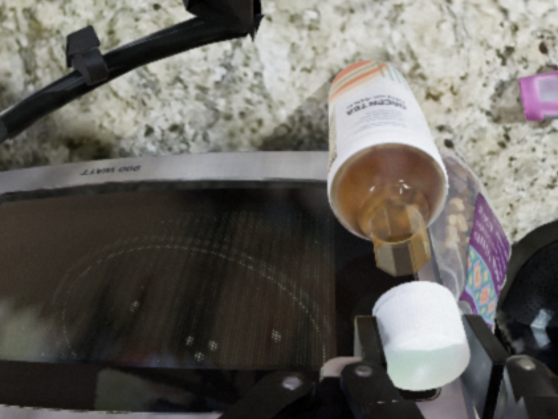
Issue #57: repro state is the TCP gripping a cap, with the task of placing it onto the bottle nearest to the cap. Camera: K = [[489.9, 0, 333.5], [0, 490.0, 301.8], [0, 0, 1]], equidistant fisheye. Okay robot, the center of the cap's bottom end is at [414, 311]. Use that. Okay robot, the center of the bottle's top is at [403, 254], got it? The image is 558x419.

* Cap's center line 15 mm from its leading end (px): [419, 344]
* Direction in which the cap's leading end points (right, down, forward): [-0.01, -0.73, 0.69]
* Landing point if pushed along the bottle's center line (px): [399, 239]
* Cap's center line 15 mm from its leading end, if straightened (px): [420, 342]
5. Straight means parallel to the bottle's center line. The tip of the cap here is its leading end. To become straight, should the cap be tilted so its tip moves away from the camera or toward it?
It should be tilted so its tip moves away from the camera.
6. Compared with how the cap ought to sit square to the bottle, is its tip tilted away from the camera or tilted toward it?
Toward it
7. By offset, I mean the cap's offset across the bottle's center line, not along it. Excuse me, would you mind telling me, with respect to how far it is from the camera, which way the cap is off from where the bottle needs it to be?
Too near the camera
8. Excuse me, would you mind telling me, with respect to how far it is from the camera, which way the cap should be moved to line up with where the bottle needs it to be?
Farther from the camera
